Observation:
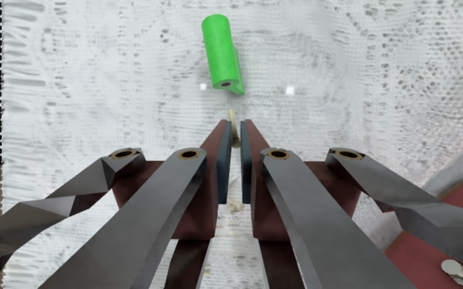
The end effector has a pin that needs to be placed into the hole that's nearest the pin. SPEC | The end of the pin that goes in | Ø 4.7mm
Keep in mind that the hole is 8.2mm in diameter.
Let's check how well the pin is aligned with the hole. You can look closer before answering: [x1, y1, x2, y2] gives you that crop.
[190, 60, 290, 160]
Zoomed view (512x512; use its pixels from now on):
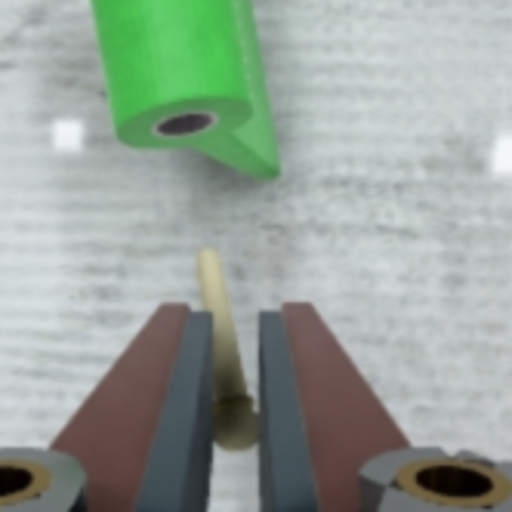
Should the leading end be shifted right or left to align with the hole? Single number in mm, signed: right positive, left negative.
+0.1
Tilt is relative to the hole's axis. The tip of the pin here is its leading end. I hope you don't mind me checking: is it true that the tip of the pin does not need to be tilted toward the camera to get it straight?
No
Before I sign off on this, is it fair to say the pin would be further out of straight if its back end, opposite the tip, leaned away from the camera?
No
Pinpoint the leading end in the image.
[206, 251]
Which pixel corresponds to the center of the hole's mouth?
[184, 124]
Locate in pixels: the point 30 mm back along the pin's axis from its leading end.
[240, 449]
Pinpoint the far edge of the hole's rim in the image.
[186, 133]
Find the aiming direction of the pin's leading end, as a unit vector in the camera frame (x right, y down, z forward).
[-0.16, -0.97, 0.18]
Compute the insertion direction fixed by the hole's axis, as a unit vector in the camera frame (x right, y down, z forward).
[-0.18, -0.98, -0.05]
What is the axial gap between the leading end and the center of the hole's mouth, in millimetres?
17.9 mm
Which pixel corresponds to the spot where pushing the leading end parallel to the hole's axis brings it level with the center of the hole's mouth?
[184, 129]
